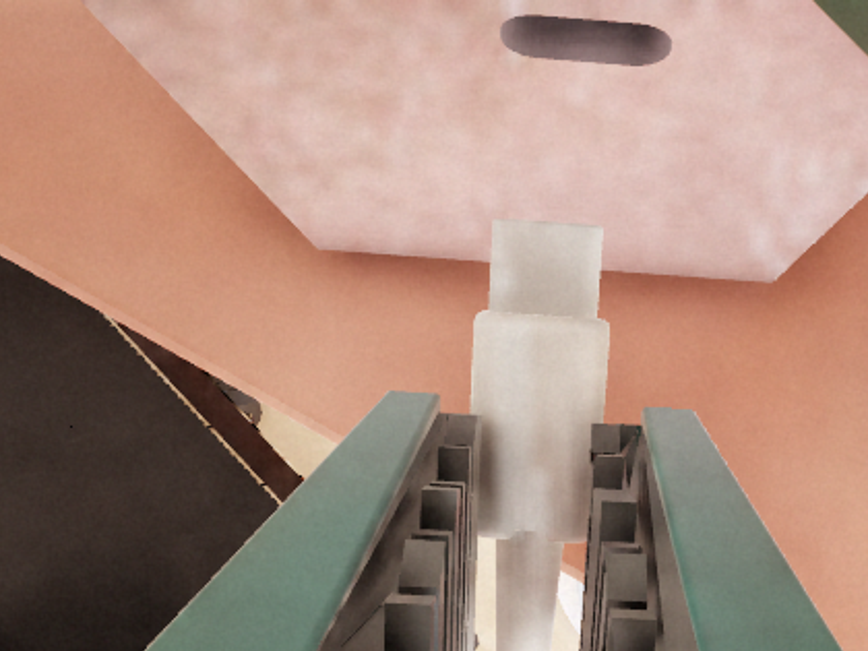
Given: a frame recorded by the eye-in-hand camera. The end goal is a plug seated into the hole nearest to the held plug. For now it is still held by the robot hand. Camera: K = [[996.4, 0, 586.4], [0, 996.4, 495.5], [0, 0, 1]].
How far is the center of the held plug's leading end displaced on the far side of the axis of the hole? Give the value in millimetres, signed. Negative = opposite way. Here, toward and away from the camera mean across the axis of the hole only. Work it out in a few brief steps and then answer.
Leading end at (548, 222), hole at (586, 41)
Gap along the axis ≈ 10.8 mm
Pushed straight in, it lands at (557, 77)
Its miss has a component of 38.2 px away from the camera
Scale that way ≈ 6.09 px/mm
Offset = 38.2 / 6.09 = 6.3 mm
Final answer: 6.3
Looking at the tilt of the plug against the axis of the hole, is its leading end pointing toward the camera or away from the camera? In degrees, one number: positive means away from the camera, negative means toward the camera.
-12
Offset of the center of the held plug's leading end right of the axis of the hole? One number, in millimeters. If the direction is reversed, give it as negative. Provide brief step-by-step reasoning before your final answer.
Leading end at (548, 222), hole at (586, 41)
Gap along the axis ≈ 10.8 mm
Pushed straight in, it lands at (557, 77)
Its miss has a component of 25.9 px left
Scale that way ≈ 14.05 px/mm
Offset = 25.9 / 14.05 = 1.8 mm
Final answer: -1.8
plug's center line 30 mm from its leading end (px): (525, 606)
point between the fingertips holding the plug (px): (534, 549)
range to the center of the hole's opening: 7.5 cm
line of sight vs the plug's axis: 87°
